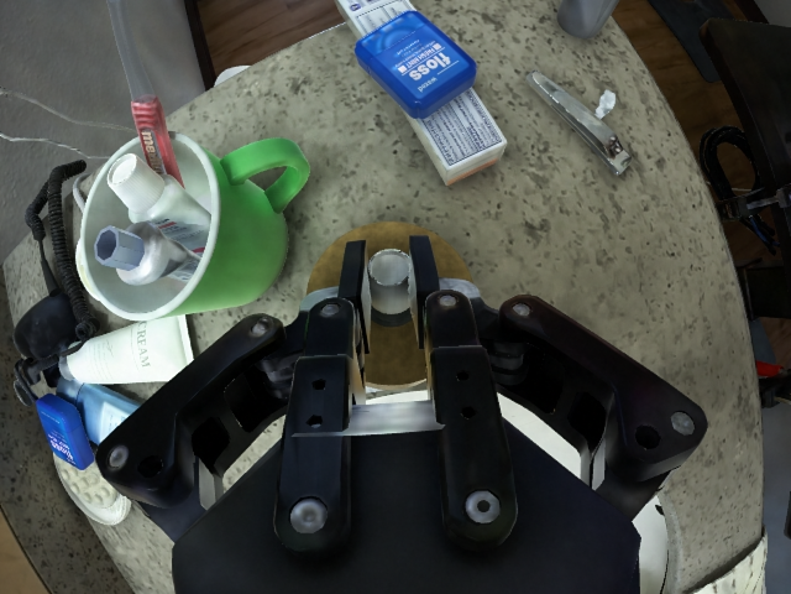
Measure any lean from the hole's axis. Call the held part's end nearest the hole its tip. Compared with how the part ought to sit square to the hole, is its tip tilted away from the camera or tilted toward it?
Toward it
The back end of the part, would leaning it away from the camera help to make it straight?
No
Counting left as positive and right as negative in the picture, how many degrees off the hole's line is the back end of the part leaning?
5.4°
